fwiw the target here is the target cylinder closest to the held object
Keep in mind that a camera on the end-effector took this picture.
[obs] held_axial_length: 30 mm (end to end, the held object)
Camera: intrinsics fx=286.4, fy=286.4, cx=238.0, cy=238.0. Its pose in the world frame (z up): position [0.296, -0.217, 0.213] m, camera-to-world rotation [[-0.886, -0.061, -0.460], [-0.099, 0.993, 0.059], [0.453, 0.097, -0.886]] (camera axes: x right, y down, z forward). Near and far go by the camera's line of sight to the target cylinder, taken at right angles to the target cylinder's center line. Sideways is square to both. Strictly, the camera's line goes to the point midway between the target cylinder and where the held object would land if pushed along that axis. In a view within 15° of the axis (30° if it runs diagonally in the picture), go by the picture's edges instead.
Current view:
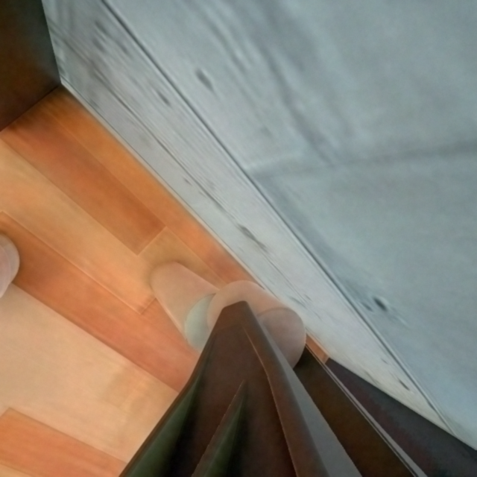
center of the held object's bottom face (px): (238, 312)
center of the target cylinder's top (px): (214, 323)
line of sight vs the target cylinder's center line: 31°
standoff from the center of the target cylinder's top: 15 mm
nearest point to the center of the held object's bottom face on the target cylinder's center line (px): (227, 336)
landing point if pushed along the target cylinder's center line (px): (224, 301)

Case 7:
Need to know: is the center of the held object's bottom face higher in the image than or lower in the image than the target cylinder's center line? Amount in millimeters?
higher, 11 mm

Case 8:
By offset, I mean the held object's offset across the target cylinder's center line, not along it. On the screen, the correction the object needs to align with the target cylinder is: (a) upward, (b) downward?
(b) downward

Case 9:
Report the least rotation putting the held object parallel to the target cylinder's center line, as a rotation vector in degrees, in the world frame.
[5, -3, 0]

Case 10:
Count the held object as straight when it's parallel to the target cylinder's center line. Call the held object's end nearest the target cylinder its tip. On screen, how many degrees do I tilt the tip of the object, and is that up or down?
6°, down

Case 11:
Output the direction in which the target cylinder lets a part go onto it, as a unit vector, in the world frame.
[0.00, 0.00, -1.00]
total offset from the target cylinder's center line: 11 mm
